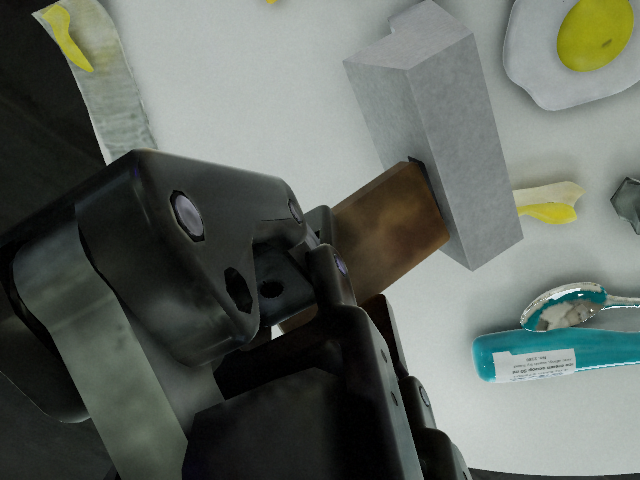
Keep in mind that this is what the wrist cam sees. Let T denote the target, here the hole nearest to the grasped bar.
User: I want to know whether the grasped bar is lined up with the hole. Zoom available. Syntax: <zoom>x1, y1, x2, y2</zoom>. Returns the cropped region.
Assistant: <zoom>310, 140, 510, 340</zoom>
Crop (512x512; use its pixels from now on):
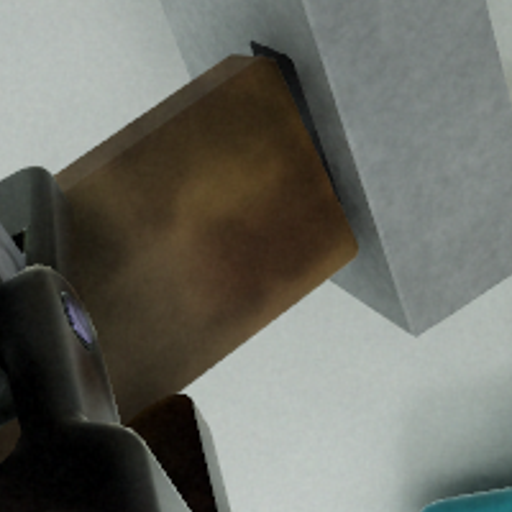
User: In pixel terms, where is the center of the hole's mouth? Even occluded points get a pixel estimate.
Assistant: (304, 150)
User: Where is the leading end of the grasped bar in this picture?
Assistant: (301, 152)
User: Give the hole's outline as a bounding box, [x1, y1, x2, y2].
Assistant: [247, 38, 359, 257]
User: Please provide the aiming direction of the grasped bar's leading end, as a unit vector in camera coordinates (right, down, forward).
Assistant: [0.79, -0.56, 0.24]
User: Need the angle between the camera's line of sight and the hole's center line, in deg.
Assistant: 69 degrees
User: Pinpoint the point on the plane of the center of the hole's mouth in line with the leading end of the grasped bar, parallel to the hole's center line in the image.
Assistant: (314, 143)
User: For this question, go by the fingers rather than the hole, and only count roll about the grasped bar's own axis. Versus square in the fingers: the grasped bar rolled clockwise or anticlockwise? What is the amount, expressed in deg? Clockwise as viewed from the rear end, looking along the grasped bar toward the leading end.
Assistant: Clockwise, 1 degree
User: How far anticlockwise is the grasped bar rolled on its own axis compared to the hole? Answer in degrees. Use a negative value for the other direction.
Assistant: +9
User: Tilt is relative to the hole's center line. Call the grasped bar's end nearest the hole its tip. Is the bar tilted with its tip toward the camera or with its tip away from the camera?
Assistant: It's tilted 6° with its tip away from the camera.
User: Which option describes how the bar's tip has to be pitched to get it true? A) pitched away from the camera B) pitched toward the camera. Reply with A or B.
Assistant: B
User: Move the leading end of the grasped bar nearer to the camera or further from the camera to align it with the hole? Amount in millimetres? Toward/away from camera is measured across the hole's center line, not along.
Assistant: Further, 4.5 mm
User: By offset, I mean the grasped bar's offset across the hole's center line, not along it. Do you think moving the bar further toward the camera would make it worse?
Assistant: Yes
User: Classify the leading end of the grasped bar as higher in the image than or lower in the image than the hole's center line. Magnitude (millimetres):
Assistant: Higher, 0.1 mm
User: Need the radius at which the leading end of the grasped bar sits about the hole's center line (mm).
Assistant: 4.5 mm
